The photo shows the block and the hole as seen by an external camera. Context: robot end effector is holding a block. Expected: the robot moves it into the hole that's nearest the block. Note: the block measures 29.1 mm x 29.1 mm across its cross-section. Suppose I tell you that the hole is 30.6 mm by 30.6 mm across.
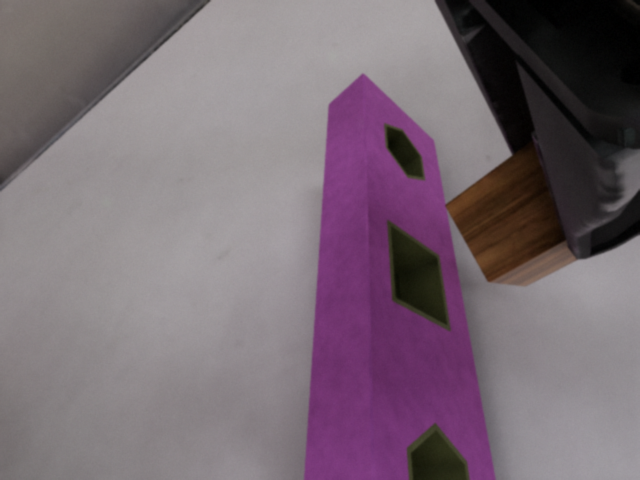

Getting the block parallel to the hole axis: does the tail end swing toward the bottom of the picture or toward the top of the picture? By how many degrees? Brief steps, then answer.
Leading end at (485, 247)
20 mm back along its center line: (541, 212)
If it were straight, that would be at (546, 221)
The difference has a component of 10.2 px toward the top of the picture
At about 3.33 px/mm, that's 10.2 / 3.33 = 3.1 mm
Its tail end leans asin(3.1 / 20) = 9° that way, so its leading end points toward the bottom of the picture
Answer: 9° down

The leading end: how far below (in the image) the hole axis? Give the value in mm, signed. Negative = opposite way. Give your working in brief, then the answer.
Leading end at (485, 247), hole at (418, 275)
Gap along the axis ≈ 26.8 mm
Pushed straight in, it lands at (419, 274)
Its miss has a component of 0.2 px toward the top of the picture
Scale that way ≈ 2.67 px/mm
Offset = 0.2 / 2.67 = 0.1 mm
Answer: -0.1

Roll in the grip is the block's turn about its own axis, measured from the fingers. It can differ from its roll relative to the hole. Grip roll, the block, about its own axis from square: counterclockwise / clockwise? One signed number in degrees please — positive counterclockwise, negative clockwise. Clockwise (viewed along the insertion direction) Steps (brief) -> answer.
Across its leading end, its midline runs from (465, 212) to (507, 285)
Square in the fingers, that would run from (468, 214) to (504, 284)
So it's rolled about 10° counterclockwise
Answer: 10

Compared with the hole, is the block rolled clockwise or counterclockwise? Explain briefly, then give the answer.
Across its leading end, its midline runs from (465, 212) to (507, 285)
Matched to the hole, that would run from (472, 216) to (500, 282)
So it's rolled about 19° counterclockwise
Answer: counterclockwise
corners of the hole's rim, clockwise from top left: (390, 225), (437, 257), (447, 325), (395, 297)
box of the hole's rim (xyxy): [390, 225, 447, 325]
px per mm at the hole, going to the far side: 1.3
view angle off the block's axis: 73°
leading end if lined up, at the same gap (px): (485, 247)
